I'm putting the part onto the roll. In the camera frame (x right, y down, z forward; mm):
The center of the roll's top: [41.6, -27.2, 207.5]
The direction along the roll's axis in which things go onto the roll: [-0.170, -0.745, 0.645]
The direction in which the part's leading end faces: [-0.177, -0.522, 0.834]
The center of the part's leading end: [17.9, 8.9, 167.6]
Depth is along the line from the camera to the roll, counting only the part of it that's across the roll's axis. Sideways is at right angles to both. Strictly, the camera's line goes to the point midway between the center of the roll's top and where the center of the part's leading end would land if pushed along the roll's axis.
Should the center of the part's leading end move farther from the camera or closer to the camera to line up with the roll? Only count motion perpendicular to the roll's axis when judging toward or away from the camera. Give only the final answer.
farther
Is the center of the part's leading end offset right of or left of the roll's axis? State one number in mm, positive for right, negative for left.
-28
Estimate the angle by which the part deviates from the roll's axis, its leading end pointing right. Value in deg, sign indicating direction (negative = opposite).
-6.6
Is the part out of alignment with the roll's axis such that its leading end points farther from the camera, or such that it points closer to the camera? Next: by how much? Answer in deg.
farther, 15.4°
